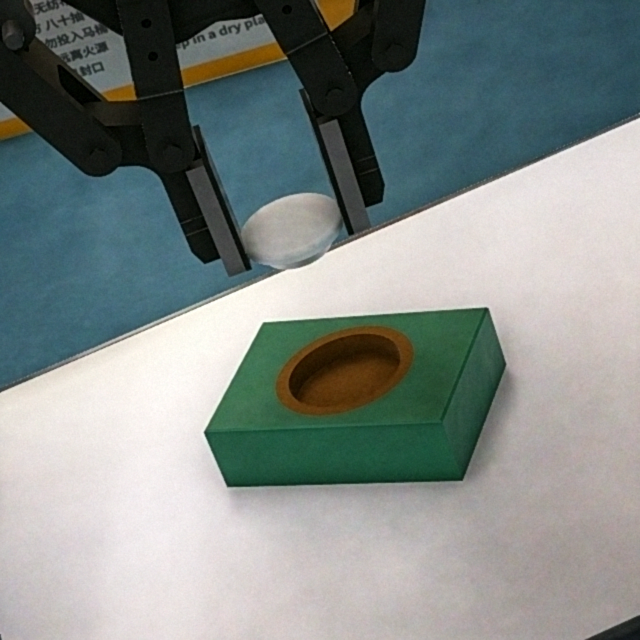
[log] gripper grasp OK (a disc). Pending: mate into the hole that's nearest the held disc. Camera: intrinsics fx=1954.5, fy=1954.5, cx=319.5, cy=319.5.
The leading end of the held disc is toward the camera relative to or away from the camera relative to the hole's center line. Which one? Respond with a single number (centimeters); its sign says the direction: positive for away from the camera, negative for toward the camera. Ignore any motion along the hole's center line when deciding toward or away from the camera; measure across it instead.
1.42
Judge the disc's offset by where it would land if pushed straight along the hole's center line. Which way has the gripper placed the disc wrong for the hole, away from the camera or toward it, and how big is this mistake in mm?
Away from the camera, 14.2 mm.
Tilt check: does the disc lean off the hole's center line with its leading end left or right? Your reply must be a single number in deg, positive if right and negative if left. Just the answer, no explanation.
0
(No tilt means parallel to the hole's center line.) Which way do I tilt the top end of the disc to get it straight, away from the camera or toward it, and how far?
Away from the camera, 3 degrees
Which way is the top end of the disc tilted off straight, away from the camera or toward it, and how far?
Toward the camera, 3 degrees
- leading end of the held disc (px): [298, 247]
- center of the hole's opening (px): [344, 369]
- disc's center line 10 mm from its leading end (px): [288, 219]
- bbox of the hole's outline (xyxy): [288, 333, 400, 406]
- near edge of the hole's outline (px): [355, 400]
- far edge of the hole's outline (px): [333, 340]
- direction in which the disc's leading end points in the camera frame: [0.28, 0.77, 0.58]
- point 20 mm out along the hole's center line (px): [322, 312]
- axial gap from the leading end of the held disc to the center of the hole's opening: 3.34 cm
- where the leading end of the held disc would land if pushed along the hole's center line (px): [334, 343]
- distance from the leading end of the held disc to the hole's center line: 1.42 cm
